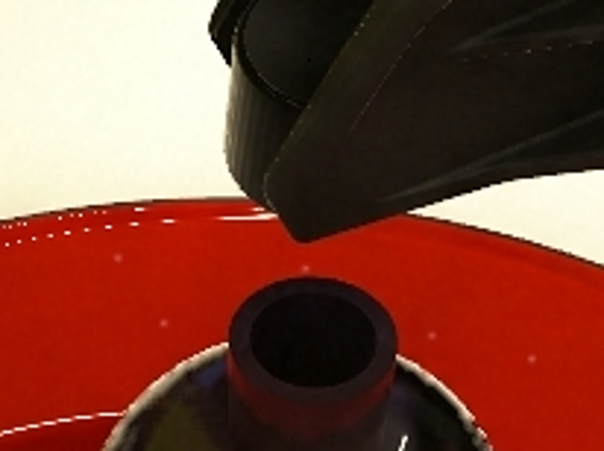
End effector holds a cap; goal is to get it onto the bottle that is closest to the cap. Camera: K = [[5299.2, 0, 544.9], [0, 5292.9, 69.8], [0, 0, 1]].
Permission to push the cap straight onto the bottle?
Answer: Not yet. Shift the cap 9 mm towards the camera. Then guide it straight on.

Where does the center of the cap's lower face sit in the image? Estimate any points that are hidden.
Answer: (327,153)

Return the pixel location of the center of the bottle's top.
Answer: (313,339)

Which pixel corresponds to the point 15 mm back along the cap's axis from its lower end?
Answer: (334,69)

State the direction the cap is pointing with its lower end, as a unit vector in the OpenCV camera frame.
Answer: [-0.09, 0.71, 0.70]

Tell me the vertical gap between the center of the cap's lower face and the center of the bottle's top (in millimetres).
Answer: 26

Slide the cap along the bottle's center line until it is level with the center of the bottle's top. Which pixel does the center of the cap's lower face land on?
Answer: (318,290)

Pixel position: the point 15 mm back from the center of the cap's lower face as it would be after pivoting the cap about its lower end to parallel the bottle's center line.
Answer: (333,70)
